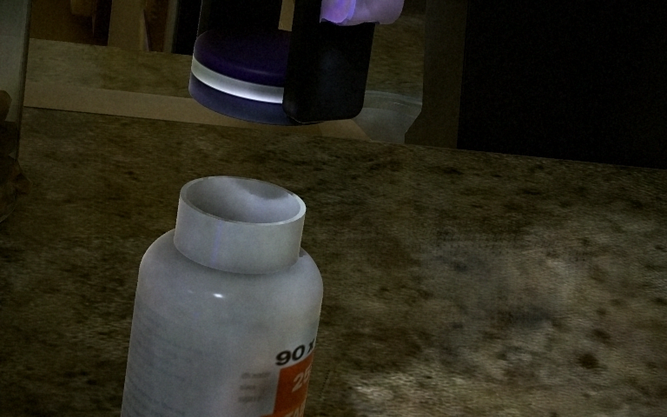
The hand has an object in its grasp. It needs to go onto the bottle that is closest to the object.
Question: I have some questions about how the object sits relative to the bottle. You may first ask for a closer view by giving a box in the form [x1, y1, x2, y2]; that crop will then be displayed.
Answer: [90, 0, 400, 310]
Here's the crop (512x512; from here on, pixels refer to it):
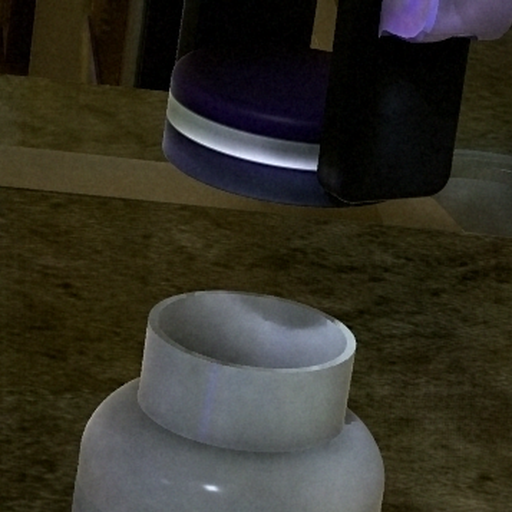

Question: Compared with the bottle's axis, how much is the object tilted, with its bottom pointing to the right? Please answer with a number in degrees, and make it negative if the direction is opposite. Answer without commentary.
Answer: 0

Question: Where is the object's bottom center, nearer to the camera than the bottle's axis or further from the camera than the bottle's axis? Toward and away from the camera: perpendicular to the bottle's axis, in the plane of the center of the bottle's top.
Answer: Further

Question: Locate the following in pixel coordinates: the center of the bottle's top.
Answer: (252, 330)

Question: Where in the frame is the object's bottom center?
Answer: (287, 164)

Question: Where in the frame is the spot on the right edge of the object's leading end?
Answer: (411, 182)

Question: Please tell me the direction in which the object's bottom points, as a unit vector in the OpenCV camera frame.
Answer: [-0.15, 0.92, 0.37]

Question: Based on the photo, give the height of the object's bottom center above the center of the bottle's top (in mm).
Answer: 28

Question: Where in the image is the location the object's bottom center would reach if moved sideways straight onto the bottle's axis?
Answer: (276, 165)

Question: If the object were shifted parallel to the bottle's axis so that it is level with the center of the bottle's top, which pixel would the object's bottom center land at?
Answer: (263, 329)
